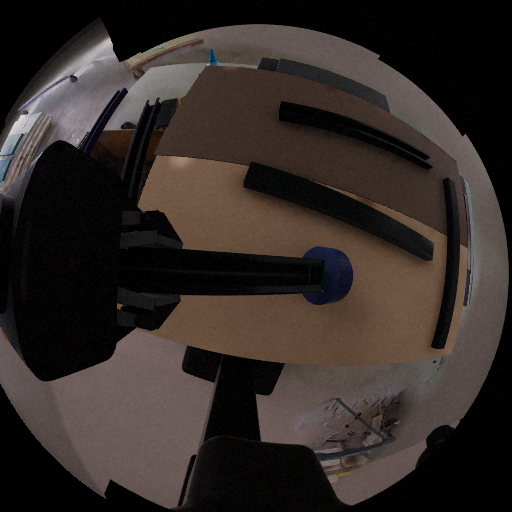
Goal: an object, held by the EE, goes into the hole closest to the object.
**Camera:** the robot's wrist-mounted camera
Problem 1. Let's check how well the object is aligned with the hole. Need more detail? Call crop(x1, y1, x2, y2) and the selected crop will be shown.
crop(190, 210, 370, 390)
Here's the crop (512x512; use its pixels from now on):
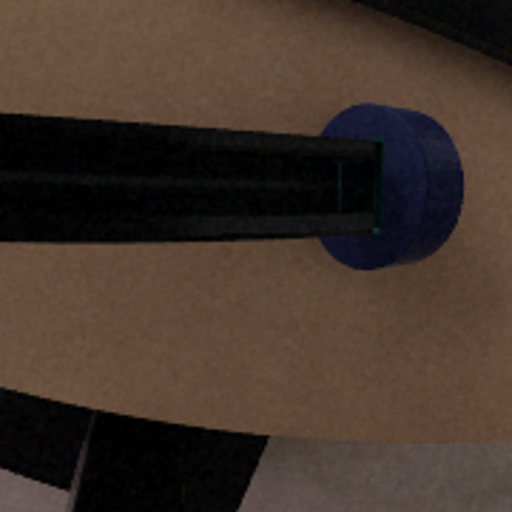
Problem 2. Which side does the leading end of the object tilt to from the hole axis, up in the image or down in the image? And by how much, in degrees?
0 deg
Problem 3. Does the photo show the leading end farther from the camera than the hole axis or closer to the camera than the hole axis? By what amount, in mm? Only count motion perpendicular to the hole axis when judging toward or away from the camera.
closer, 8 mm
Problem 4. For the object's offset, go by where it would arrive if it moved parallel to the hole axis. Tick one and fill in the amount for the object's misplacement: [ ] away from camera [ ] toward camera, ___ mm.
Toward camera, 8 mm
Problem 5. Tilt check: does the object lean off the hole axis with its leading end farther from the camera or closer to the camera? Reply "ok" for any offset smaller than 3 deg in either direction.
closer
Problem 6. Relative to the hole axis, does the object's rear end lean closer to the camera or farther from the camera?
farther
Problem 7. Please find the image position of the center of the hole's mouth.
(360,186)
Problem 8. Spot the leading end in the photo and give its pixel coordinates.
(355,187)
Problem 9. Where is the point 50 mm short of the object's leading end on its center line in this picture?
(254,186)
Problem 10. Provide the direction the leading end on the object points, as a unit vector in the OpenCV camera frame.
[0.91, 0.06, 0.42]
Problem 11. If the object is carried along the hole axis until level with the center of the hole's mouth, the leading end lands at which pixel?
(373,187)
